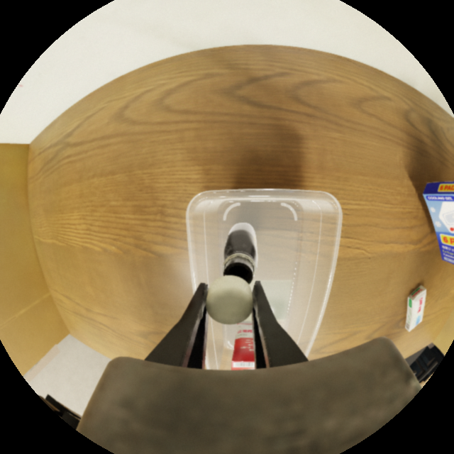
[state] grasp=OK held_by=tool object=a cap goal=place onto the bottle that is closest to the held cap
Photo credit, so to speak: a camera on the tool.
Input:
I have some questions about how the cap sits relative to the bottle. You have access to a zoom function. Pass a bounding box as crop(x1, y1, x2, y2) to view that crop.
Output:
crop(170, 220, 270, 320)
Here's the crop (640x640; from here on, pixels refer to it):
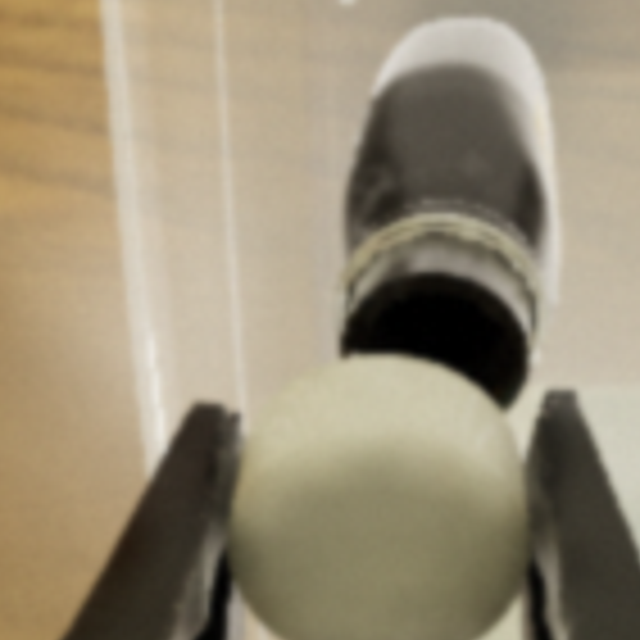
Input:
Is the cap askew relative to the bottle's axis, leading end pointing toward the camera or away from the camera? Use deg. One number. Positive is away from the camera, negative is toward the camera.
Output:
3
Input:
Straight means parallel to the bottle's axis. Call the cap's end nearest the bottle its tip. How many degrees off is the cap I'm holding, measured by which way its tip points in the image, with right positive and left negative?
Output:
-5°
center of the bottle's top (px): [433, 361]
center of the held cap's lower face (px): [381, 477]
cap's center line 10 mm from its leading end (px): [379, 530]
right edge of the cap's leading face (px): [519, 494]
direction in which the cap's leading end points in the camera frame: [0.04, -0.18, 0.98]
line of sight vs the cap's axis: 33 deg
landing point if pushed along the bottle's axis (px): [407, 359]
